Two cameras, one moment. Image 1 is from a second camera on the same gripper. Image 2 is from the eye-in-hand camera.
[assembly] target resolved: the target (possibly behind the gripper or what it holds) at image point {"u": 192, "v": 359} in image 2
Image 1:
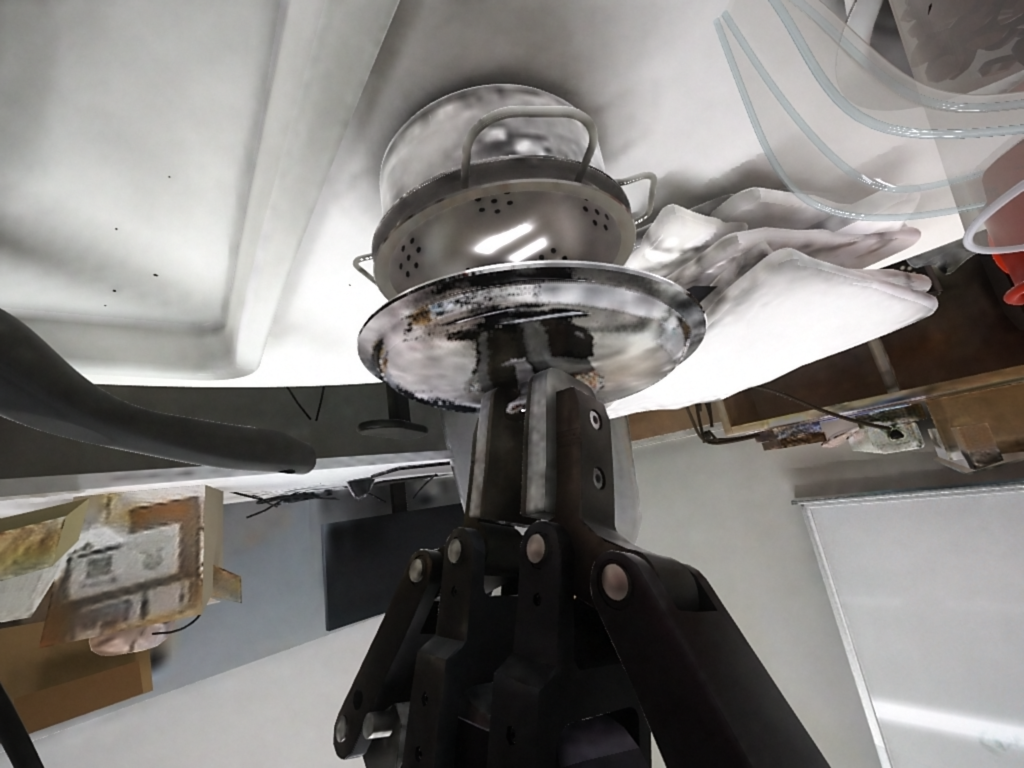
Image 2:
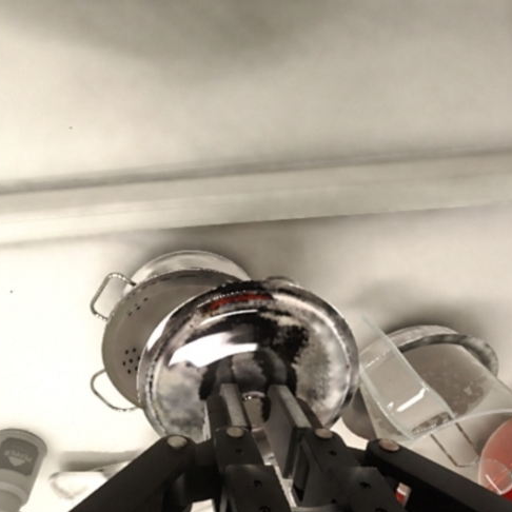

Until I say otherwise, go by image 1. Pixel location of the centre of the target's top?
[506, 273]
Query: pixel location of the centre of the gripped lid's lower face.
[529, 357]
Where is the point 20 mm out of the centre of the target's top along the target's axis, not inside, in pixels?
[515, 320]
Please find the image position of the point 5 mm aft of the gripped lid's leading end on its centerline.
[530, 373]
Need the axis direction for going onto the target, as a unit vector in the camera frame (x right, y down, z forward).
[-0.16, -0.96, 0.24]
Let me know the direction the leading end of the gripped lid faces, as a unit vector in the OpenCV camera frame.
[-0.05, -0.95, 0.32]
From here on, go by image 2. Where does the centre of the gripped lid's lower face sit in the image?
[246, 387]
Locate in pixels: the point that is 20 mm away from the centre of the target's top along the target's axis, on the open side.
[193, 383]
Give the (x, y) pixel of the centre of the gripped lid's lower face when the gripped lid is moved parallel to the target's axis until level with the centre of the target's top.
[235, 329]
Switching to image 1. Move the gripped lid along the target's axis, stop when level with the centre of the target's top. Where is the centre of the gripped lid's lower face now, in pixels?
[506, 227]
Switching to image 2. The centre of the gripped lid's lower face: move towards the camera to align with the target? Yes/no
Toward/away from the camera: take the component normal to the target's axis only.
no
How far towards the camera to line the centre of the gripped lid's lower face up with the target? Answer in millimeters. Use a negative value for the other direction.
-15.9
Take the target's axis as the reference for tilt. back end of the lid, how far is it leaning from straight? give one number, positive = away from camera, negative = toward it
-8.0°
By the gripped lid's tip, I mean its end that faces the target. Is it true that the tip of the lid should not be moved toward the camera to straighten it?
No
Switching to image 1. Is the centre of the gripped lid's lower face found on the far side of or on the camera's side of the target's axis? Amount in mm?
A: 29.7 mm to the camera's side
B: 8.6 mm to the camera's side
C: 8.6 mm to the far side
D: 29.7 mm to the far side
A
